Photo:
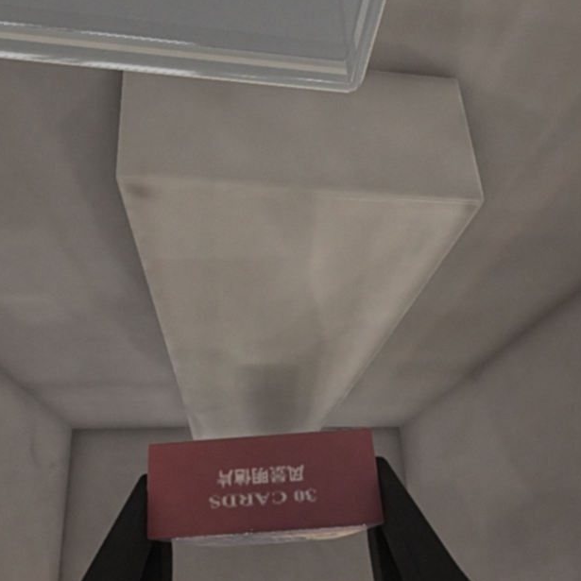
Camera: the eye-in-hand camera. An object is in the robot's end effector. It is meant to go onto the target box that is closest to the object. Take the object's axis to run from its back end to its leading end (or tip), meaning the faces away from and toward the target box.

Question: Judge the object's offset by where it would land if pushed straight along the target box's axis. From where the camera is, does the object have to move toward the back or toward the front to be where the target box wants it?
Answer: front

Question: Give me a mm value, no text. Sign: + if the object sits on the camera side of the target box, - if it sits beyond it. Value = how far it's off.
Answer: -9.7

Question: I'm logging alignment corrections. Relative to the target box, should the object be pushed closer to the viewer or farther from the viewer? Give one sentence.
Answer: It should be pushed closer to the viewer.
